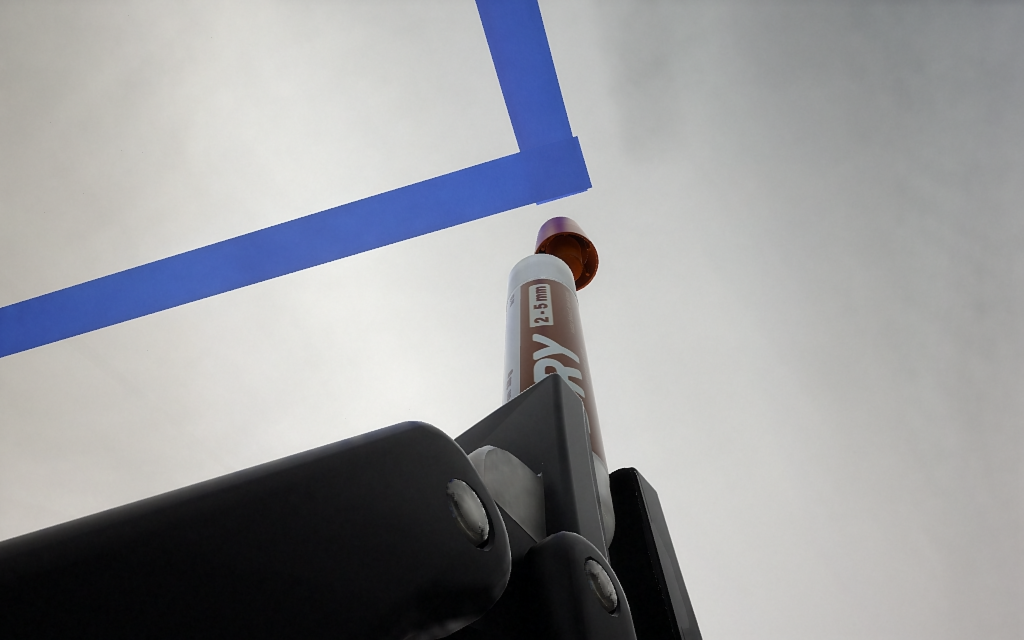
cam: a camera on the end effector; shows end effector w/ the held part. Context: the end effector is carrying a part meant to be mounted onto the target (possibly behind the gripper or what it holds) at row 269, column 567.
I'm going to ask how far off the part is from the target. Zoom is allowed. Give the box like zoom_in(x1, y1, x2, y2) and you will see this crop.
zoom_in(460, 210, 610, 360)
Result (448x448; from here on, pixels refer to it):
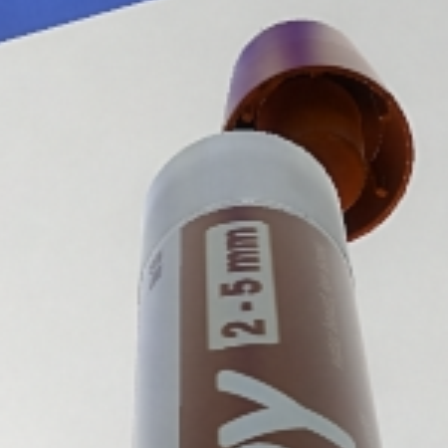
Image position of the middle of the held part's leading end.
(241,222)
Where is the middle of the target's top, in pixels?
(320,178)
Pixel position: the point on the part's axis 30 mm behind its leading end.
(251,377)
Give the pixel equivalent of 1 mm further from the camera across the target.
9.8
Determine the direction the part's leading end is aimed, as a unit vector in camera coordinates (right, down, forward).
[0.01, -0.44, 0.90]
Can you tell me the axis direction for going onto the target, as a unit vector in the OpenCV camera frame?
[-0.01, -0.42, 0.91]
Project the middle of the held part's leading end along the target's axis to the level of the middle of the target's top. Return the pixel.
(234,170)
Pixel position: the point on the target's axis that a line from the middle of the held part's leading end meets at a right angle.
(333,231)
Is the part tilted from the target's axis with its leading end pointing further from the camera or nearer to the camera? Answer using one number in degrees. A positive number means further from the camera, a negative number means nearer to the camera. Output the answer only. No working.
-0.4
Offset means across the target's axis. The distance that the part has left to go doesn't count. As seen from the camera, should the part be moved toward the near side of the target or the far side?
far
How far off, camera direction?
2.5 mm too close to the camera.
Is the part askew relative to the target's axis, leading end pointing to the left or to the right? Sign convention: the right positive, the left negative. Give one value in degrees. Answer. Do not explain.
1.4
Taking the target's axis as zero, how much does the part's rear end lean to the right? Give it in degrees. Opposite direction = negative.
-1.4
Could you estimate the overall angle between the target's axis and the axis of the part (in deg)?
1.5°
